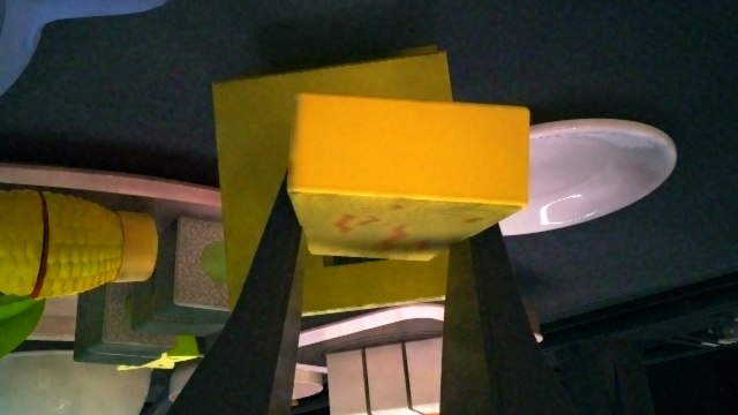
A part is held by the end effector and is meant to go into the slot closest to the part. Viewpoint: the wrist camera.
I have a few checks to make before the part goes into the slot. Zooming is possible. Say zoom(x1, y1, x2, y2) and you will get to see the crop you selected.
zoom(190, 30, 570, 410)
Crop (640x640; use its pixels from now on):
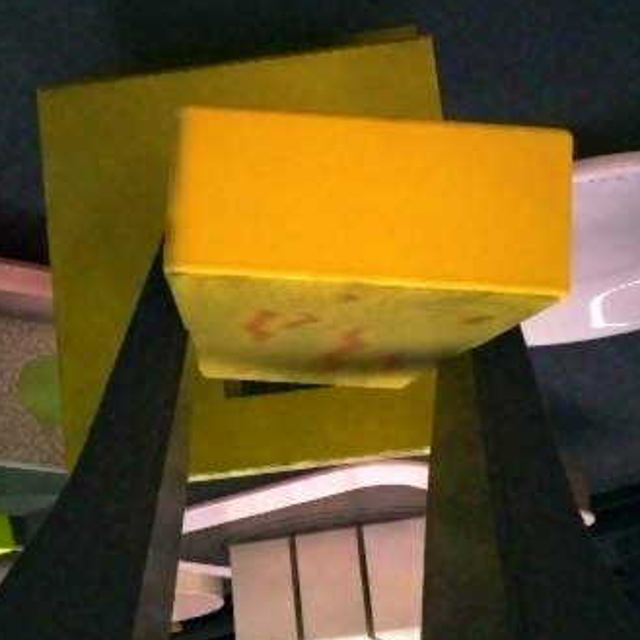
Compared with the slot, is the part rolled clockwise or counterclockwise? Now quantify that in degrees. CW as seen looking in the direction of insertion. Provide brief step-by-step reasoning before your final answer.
Across its leading end, its midline runs from [204, 334] to [403, 346]
Matched to the slot, that would run from [204, 351] to [402, 330]
So it's rolled about 10° clockwise
So: clockwise, 10 degrees
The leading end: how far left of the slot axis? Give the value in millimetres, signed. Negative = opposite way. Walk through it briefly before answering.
Leading end at [304, 340], slot at [318, 341]
Gap along the axis ≈ 11.7 mm
Pushed straight in, it lands at [310, 351]
Its miss has a component of 8.1 px left
Scale that way ≈ 7.38 px/mm
Offset = 8.1 / 7.38 = 1.1 mm
So: +1.1
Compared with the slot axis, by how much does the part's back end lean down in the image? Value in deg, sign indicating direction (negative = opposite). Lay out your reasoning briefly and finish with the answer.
Leading end at [304, 340]
50 mm back along its center line: [337, 271]
If it were straight, that would be at [261, 263]
The difference has a component of 7.7 px down in the image
At about 11.75 px/mm, that's 7.7 / 11.75 = 0.7 mm
Its back end leans asin(0.7 / 50) = 1° that way, so its leading end points up in the image
So: +1
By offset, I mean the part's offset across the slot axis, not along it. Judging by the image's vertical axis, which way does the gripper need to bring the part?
Up
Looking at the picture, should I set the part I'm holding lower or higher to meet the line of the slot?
higher
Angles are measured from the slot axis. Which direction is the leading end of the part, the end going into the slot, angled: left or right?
left
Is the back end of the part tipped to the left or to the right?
right
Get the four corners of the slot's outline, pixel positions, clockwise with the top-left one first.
[215, 307], [411, 283], [423, 375], [224, 399]
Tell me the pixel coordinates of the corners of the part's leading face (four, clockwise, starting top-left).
[207, 291], [405, 304], [401, 389], [201, 377]
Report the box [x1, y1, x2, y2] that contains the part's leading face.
[201, 291, 405, 389]
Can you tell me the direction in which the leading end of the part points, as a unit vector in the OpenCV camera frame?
[-0.05, 0.15, 0.99]
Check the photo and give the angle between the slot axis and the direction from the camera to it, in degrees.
8 degrees
